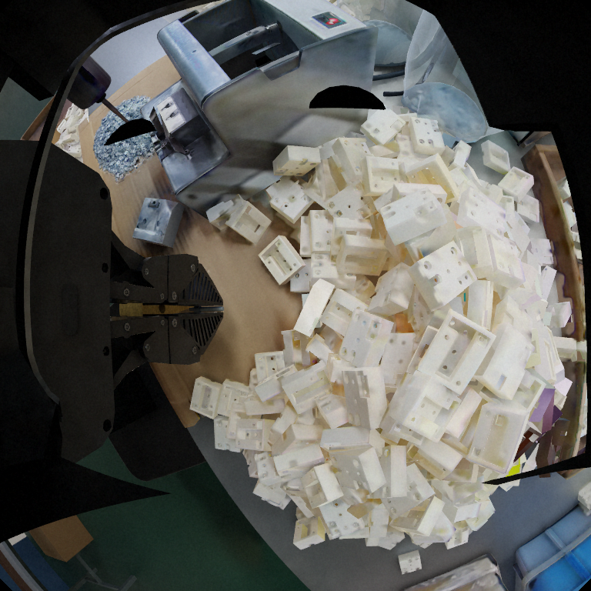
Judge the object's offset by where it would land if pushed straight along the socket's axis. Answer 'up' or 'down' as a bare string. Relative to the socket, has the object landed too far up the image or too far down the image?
down

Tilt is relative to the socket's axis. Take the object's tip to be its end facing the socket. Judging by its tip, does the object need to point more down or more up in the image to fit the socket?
down

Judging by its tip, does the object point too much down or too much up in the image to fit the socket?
up
